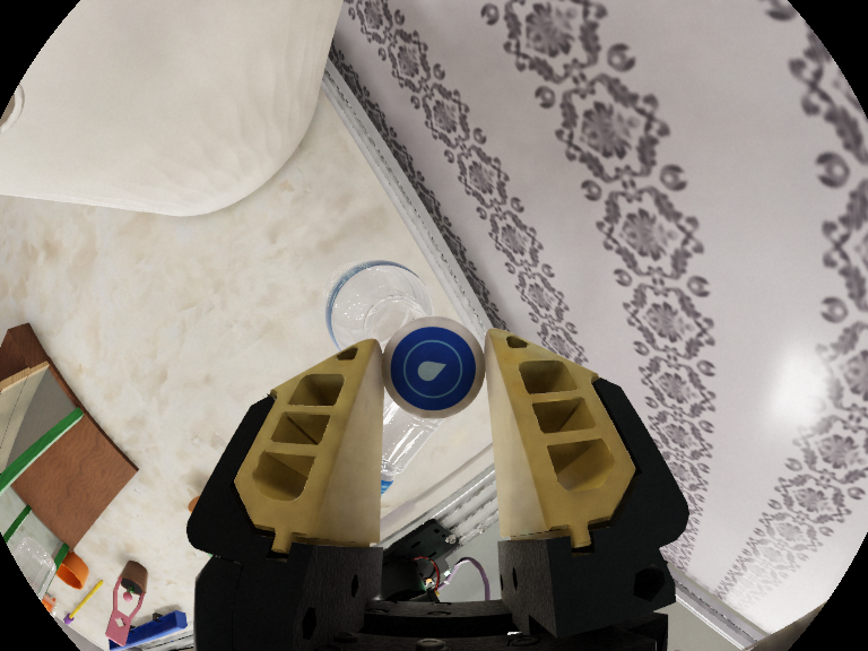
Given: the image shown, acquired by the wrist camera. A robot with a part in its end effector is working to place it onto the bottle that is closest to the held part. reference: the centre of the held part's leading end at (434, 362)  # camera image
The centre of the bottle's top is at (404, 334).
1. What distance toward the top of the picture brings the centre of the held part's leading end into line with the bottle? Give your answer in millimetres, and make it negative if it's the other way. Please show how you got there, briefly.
Leading end at (434, 362), bottle at (404, 334)
Gap along the axis ≈ 36.6 mm
Pushed straight on, it lands at (404, 338)
Its miss has a component of 4.0 px toward the bottom of the picture
Scale that way ≈ 2.27 px/mm
Offset = 4.0 / 2.27 = 1.8 mm
So: 1.8

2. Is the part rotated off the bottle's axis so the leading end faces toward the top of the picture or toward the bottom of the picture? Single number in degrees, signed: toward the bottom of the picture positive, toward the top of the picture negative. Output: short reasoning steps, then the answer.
Leading end at (434, 362)
10 mm back along its center line: (433, 366)
If it were straight, that would be at (446, 372)
The difference has a component of 5.7 px toward the top of the picture
At about 3.16 px/mm, that's 5.7 / 3.16 = 1.8 mm
Its back end leans asin(1.8 / 10) = 10° that way, so its leading end points toward the bottom of the picture
So: 10

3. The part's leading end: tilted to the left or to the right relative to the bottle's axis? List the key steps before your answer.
Leading end at (434, 362)
10 mm back along its center line: (433, 366)
If it were straight, that would be at (446, 372)
The difference has a component of 11.7 px to the left
At about 3.14 px/mm, that's 11.7 / 3.14 = 3.7 mm
Its back end leans asin(3.7 / 10) = 22° that way, so its leading end points to the right
So: right
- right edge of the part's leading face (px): (481, 359)
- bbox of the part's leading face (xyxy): [388, 315, 481, 408]
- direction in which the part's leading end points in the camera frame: [0.03, -0.01, 1.00]
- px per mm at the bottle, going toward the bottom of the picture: 2.3
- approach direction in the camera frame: [-0.35, -0.18, 0.92]
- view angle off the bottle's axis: 20°
